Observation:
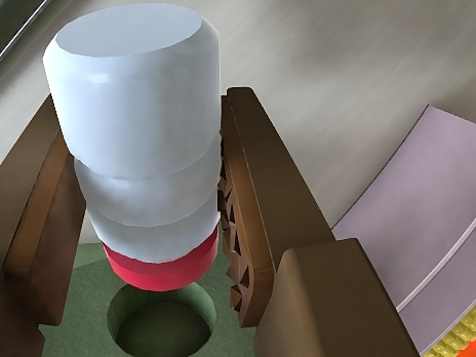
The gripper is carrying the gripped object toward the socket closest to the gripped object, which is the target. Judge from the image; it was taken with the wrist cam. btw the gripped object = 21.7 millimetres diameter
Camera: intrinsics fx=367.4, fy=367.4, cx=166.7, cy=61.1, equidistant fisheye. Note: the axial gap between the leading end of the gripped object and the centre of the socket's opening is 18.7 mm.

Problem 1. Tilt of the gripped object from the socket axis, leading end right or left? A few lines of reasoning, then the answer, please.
Leading end at (162, 246)
30 mm back along its center line: (141, 120)
If it were straight, that would be at (153, 113)
The difference has a component of 12.5 px left
At about 7.12 px/mm, that's 12.5 / 7.12 = 1.8 mm
Its rear end leans asin(1.8 / 30) = 3° that way, so its leading end points right
Answer: right
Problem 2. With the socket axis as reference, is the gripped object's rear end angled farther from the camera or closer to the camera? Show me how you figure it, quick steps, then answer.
If it were straight, the gripped object would be seen about 39° from end-on
It's seen about 36° from end-on
Its rear end leans 39 - 36 = 3° closer to the camera, so its leading end points farther from the camera
Answer: closer
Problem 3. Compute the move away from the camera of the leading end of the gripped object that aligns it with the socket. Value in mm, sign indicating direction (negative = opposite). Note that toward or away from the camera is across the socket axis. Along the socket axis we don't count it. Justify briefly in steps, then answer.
Leading end at (162, 246), socket at (161, 315)
Gap along the axis ≈ 18.7 mm
Pushed straight in, it lands at (166, 295)
Its miss has a component of 19.1 px farther from the camera
Scale that way ≈ 3.7 px/mm
Offset = 19.1 / 3.7 = 5.2 mm
Answer: -5.2
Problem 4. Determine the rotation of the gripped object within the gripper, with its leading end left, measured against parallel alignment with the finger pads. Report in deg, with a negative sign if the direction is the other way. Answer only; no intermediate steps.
-3
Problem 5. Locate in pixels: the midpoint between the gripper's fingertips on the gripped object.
(150, 126)
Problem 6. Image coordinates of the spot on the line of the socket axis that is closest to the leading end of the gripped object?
(156, 268)
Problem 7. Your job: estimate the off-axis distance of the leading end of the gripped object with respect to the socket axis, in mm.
5.4
